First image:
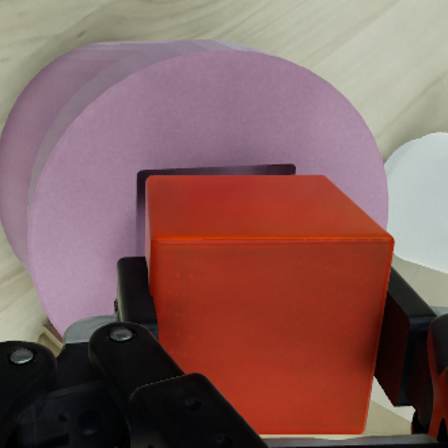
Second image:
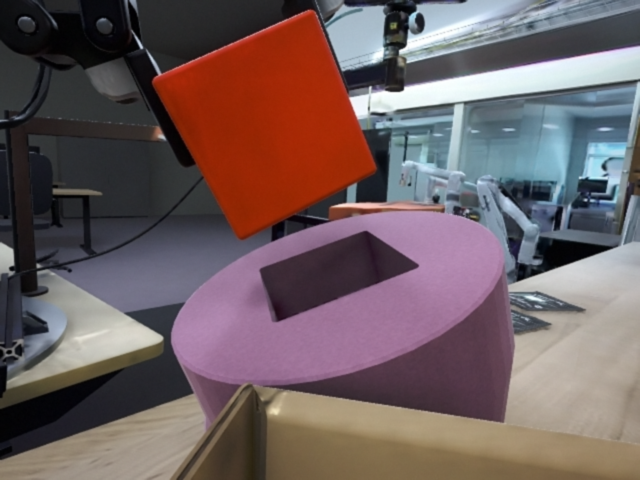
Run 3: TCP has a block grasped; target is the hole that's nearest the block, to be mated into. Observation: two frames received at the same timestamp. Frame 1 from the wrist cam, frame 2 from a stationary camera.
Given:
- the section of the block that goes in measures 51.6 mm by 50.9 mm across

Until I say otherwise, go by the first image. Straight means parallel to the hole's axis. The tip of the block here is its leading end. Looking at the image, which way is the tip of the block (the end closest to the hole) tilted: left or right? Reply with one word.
right
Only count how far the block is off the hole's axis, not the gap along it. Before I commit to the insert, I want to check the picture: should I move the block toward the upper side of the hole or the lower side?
Move it toward the lower side in the picture.
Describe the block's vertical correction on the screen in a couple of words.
Move it down
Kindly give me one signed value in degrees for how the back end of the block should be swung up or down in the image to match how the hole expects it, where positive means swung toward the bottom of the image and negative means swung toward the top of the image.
+2°
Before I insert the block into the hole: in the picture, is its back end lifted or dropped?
Lifted
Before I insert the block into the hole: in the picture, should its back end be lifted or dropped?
Dropped
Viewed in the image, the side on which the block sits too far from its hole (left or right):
Left
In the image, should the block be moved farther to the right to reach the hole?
Yes
